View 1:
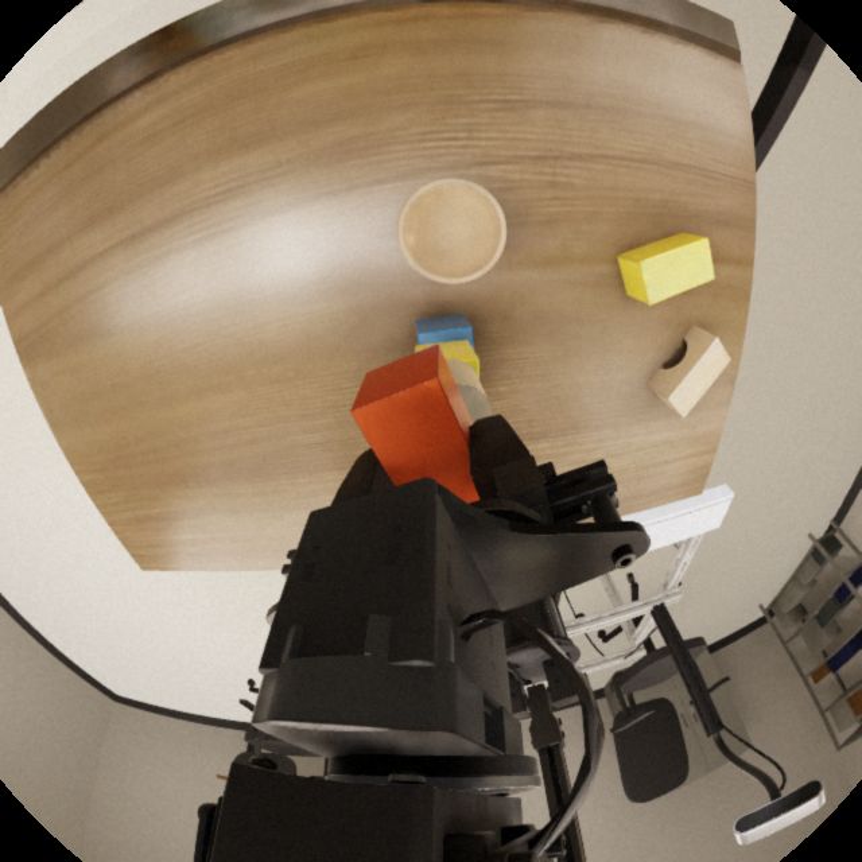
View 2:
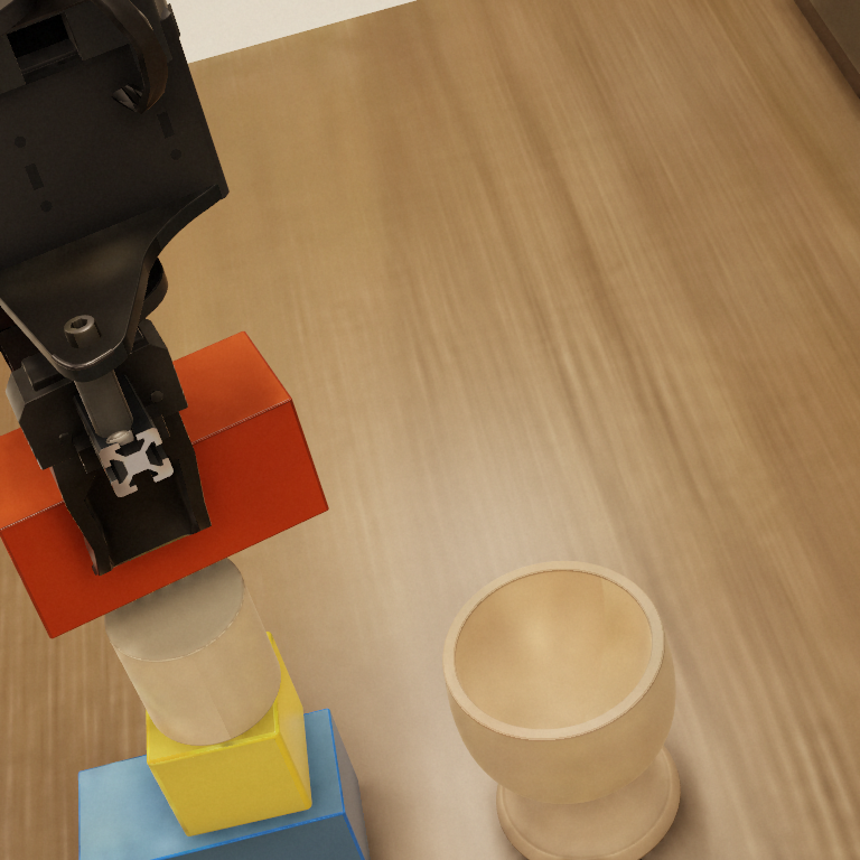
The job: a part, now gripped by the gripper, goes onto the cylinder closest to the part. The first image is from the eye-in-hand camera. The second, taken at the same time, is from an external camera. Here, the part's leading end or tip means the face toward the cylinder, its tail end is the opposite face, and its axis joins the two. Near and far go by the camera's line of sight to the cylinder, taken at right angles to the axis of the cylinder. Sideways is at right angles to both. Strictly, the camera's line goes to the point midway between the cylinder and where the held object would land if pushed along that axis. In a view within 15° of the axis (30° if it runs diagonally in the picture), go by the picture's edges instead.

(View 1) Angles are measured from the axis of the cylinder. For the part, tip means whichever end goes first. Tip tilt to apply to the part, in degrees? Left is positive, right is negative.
+5°
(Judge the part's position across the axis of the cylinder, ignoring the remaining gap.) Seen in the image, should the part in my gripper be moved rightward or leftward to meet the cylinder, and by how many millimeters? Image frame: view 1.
Rightward, 9.9 mm
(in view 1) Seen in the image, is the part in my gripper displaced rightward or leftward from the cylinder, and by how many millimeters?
Leftward, 9.9 mm
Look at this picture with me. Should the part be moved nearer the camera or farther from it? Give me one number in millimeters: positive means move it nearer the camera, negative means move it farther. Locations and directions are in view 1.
-4.0 mm
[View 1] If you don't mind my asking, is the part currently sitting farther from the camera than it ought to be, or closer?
closer
